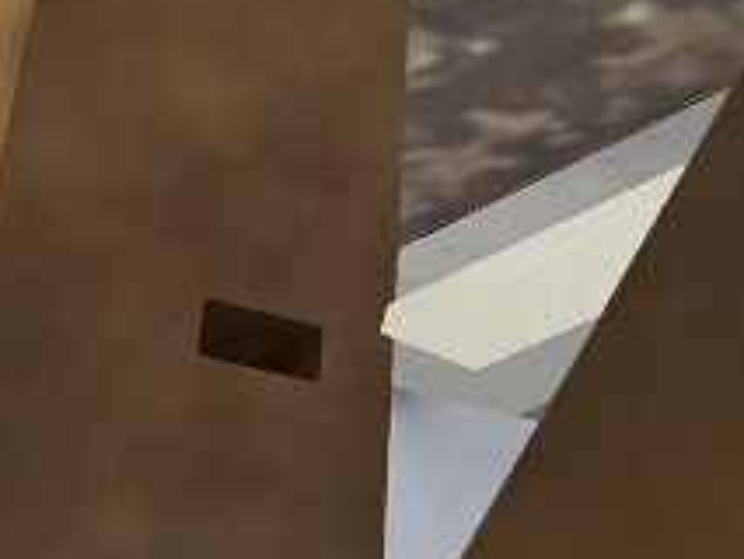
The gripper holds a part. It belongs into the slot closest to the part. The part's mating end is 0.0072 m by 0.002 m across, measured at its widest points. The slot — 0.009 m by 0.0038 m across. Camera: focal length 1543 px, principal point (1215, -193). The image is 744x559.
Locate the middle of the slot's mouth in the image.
(263, 340)

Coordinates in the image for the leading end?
(431, 338)

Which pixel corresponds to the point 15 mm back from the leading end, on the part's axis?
(610, 256)

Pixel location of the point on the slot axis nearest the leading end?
(408, 273)

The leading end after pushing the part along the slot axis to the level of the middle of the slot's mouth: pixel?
(285, 405)

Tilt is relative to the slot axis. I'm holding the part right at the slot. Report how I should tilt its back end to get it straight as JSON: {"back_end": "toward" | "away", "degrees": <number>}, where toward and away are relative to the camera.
{"back_end": "away", "degrees": 9}

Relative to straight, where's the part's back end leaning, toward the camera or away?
It's leaning toward the camera.

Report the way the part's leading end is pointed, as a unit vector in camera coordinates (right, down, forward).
[-0.86, 0.43, 0.29]

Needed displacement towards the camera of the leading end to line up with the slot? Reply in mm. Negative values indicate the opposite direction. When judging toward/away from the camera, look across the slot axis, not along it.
-0.3

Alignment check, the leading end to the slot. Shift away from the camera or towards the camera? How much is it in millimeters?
away, 0.3 mm

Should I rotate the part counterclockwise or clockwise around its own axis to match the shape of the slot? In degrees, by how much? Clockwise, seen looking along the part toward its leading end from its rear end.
counterclockwise, 10 deg
